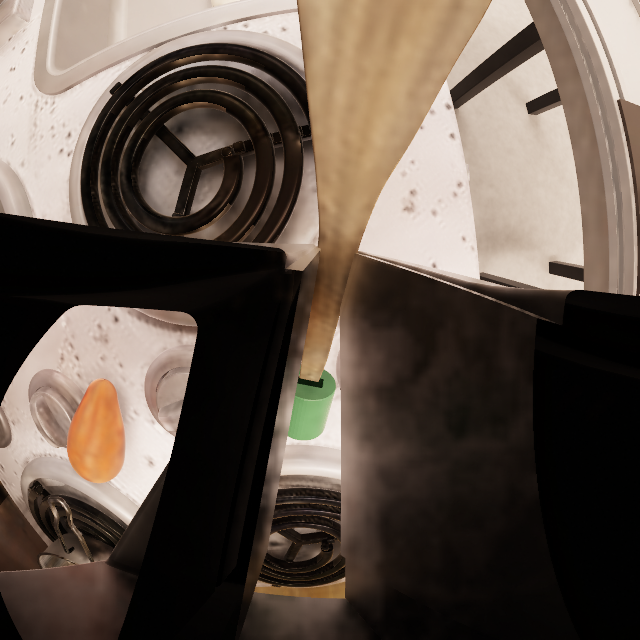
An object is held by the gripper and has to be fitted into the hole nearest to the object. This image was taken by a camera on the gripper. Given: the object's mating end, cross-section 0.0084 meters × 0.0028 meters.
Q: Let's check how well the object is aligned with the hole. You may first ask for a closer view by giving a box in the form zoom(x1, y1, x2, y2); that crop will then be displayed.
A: zoom(260, 300, 370, 410)
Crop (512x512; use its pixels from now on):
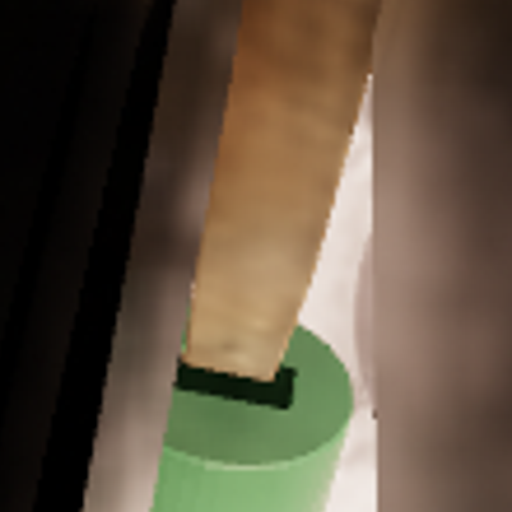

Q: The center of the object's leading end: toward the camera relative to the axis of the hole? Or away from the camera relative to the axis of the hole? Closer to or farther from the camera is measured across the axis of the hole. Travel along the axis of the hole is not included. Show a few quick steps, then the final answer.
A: Leading end at (230,358), hole at (229,376)
Gap along the axis ≈ 4.1 mm
Pushed straight in, it lands at (223,395)
Its miss has a component of 19.7 px toward the camera
Scale that way ≈ 7.7 px/mm
Offset = 19.7 / 7.7 = 2.6 mm
Answer: toward

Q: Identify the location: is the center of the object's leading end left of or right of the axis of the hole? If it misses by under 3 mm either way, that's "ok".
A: ok

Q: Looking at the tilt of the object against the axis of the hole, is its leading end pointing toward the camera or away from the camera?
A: away

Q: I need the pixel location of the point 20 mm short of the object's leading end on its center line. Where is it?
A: (257,229)

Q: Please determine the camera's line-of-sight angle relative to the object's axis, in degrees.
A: 27

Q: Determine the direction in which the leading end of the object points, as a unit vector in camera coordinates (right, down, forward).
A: [-0.12, 0.60, 0.79]

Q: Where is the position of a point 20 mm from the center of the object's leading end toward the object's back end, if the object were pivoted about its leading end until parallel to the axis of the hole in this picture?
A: (272,153)

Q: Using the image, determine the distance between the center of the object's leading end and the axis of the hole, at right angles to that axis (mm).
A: 2.6

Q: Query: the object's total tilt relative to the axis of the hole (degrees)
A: 23
